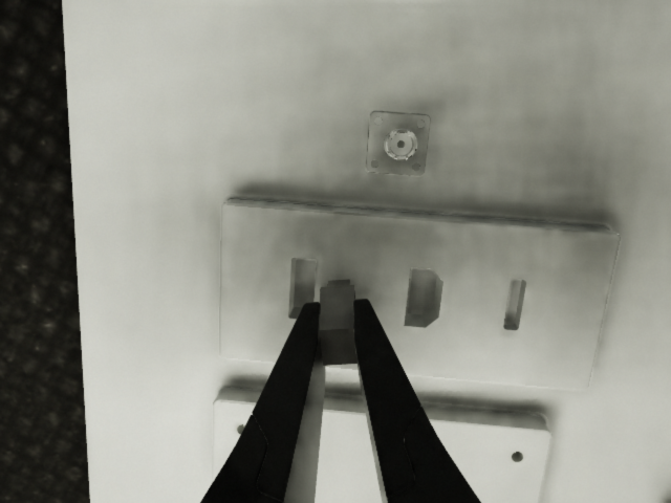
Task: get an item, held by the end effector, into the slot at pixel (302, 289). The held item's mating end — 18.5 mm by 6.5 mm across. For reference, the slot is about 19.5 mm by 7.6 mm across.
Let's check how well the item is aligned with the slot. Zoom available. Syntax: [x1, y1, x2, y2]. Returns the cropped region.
[240, 220, 420, 400]
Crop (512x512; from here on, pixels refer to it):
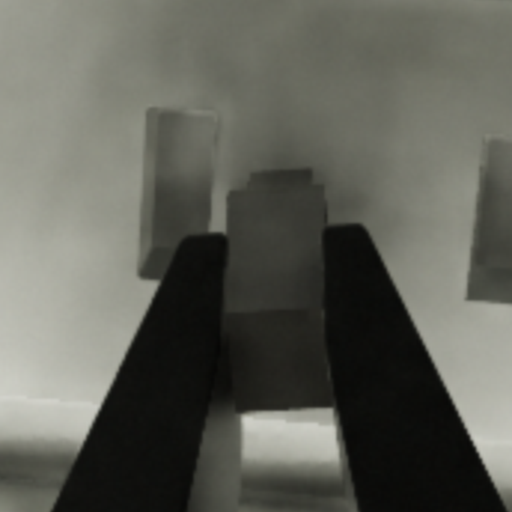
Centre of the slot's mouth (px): (177, 196)
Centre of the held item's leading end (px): (288, 252)
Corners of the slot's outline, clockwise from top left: (146, 106), (217, 111), (206, 284), (137, 278)
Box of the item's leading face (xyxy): [250, 167, 324, 333]
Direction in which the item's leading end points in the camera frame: [0.04, -0.26, 0.97]
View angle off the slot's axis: 19 degrees
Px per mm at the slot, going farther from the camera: 8.8
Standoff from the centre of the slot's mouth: 2.0 mm
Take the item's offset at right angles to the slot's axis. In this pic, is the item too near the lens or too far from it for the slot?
Too far
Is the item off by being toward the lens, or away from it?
Away from the lens, 2.3 mm.
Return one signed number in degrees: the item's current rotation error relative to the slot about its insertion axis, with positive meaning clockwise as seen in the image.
-9
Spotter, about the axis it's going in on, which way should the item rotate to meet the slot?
Clockwise
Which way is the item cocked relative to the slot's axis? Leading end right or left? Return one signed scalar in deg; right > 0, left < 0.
-1
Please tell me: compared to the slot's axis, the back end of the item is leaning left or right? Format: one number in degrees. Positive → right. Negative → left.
1
